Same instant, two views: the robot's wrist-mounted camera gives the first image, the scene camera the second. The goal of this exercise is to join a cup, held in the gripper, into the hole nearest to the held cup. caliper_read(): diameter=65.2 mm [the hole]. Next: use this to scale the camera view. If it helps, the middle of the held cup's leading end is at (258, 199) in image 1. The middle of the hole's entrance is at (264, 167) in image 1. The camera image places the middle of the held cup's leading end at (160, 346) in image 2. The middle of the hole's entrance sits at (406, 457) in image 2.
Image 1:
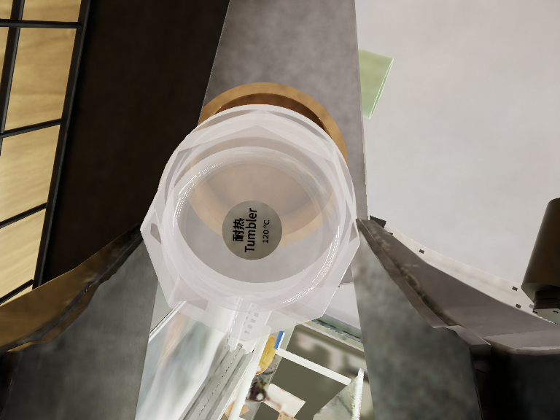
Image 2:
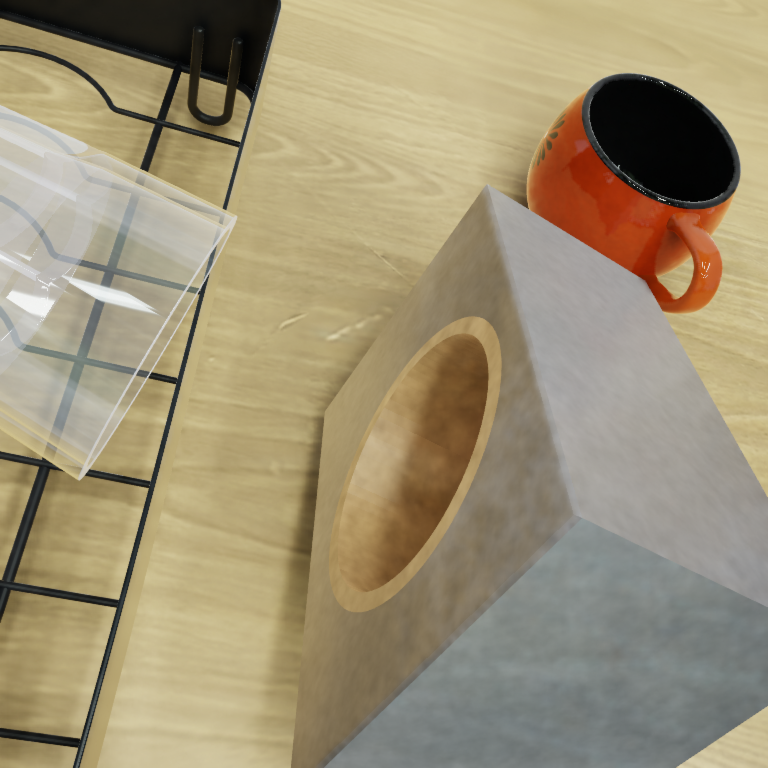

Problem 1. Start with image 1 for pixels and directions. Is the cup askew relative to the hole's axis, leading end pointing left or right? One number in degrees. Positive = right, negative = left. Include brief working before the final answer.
Leading end at (258, 199)
50 mm back along its center line: (254, 221)
If it were straight, that would be at (253, 242)
The difference has a component of 0.9 px right
At about 3.9 px/mm, that's 0.9 / 3.9 = 0.2 mm
Its back end leans asin(0.2 / 50) = 0° that way
So: 0
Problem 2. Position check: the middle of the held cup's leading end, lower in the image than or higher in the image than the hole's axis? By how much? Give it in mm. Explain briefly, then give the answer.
Leading end at (258, 199), hole at (264, 167)
Gap along the axis ≈ 61.3 mm
Pushed straight in, it lands at (262, 169)
Its miss has a component of 1.1 px down in the image
Scale that way ≈ 2.23 px/mm
Offset = 1.1 / 2.23 = 0.5 mm
So: 0.5 mm lower
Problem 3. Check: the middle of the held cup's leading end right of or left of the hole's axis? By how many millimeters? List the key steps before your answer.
Leading end at (258, 199), hole at (264, 167)
Gap along the axis ≈ 61.3 mm
Pushed straight in, it lands at (262, 169)
Its miss has a component of 1.6 px left
Scale that way ≈ 2.25 px/mm
Offset = 1.6 / 2.25 = 0.7 mm
So: 0.7 mm left
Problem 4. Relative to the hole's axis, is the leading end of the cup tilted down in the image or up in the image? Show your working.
Leading end at (258, 199)
50 mm back along its center line: (254, 221)
If it were straight, that would be at (253, 242)
The difference has a component of 21.5 px up in the image
At about 3.75 px/mm, that's 21.5 / 3.75 = 5.7 mm
Its back end leans asin(5.7 / 50) = 7° that way, so its leading end points down in the image
So: down
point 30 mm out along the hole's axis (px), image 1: (262, 180)
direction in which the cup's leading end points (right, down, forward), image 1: [-0.01, -0.13, 0.99]
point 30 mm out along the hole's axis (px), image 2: (293, 404)
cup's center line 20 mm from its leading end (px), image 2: (74, 297)
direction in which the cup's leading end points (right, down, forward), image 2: [0.84, 0.50, 0.21]
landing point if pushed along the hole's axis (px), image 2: (404, 461)
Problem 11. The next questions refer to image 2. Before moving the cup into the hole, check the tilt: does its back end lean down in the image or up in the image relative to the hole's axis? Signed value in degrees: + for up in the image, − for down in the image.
+5
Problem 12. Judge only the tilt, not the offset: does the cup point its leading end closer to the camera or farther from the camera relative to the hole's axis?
closer
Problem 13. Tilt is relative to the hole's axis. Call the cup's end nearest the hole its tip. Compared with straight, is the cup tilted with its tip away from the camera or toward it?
It's tilted with its tip toward the camera.
